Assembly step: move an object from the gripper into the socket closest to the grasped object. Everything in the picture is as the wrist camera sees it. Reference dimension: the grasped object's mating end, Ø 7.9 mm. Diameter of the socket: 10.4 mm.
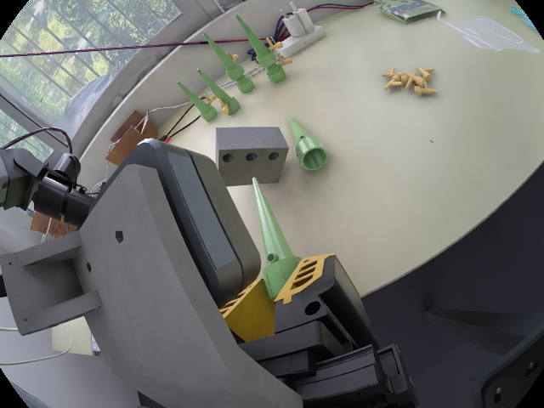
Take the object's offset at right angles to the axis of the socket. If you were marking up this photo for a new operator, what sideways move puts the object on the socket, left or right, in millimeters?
Right, 3.1 mm
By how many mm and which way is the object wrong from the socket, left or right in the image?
3.1 mm left
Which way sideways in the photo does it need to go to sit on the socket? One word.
right
